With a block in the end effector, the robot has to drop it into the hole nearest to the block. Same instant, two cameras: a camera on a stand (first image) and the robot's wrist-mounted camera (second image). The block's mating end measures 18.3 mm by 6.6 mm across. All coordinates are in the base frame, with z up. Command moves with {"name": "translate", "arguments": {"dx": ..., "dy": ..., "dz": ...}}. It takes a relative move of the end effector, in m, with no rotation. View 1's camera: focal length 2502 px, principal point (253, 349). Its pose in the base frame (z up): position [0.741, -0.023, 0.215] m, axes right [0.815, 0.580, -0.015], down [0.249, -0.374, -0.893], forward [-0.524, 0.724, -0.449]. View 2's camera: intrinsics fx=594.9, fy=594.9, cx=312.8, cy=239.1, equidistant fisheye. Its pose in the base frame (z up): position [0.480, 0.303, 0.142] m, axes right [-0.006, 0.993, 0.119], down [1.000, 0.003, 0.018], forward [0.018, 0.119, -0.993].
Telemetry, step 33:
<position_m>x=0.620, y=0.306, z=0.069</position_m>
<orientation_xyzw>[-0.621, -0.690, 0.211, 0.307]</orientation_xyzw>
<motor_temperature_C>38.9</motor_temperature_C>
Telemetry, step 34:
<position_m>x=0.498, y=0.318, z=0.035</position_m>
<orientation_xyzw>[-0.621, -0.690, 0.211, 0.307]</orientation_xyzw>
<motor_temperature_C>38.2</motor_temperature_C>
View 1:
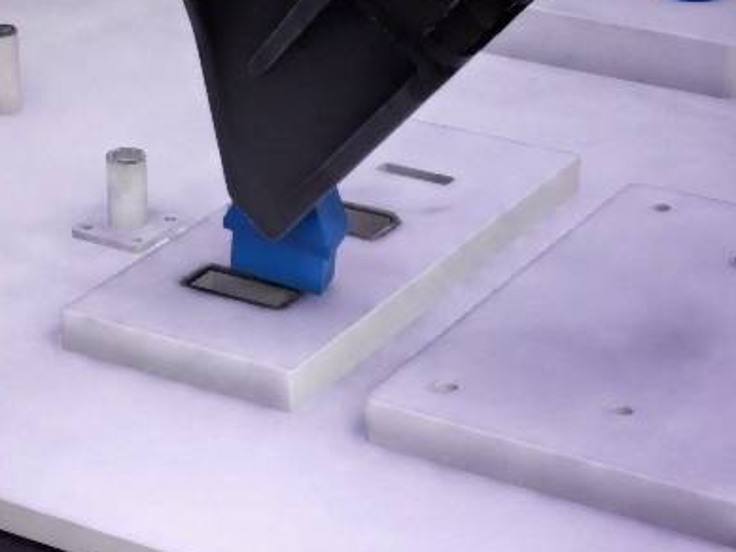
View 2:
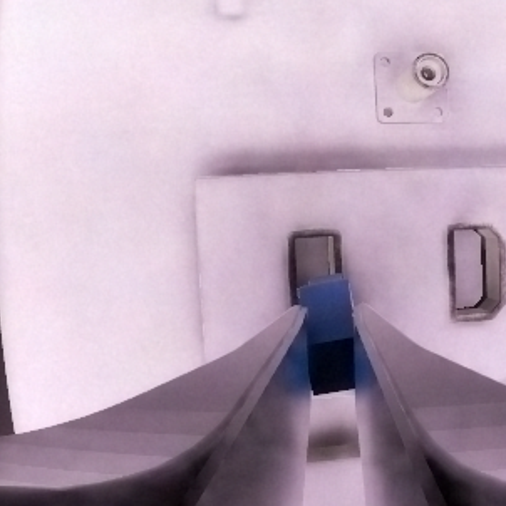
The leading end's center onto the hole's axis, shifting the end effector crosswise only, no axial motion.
{"name": "translate", "arguments": {"dx": -0.007, "dy": -0.003, "dz": 0.000}}
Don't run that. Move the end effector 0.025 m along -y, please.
{"name": "translate", "arguments": {"dx": 0.000, "dy": -0.025, "dz": 0.000}}
